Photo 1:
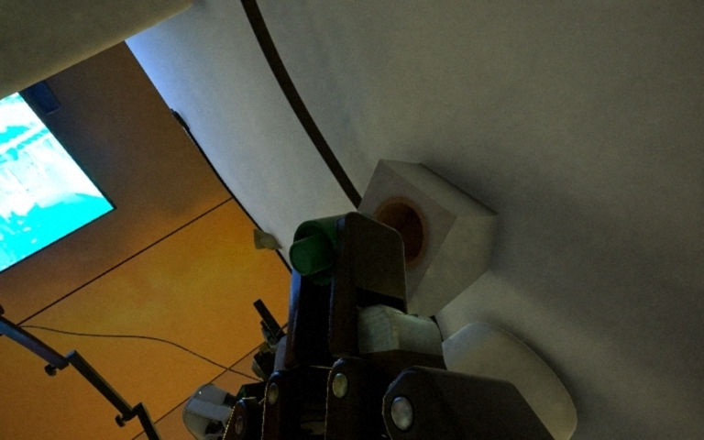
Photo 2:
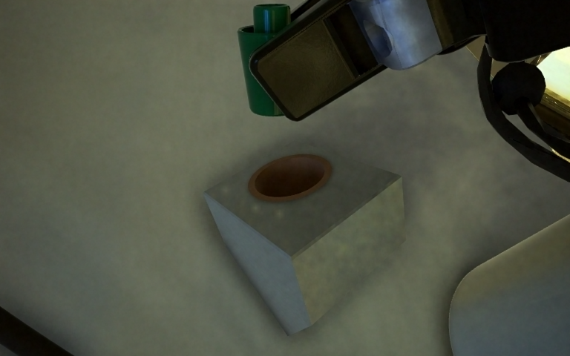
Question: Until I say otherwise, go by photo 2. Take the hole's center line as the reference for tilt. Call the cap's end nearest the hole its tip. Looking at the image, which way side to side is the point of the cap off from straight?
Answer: Left

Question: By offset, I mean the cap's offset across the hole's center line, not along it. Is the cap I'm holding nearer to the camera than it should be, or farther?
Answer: It's farther than it should be.

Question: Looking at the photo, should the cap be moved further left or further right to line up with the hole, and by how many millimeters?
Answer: Further left, 1.3 mm

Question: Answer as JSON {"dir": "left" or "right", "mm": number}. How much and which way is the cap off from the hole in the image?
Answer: {"dir": "right", "mm": 1.3}
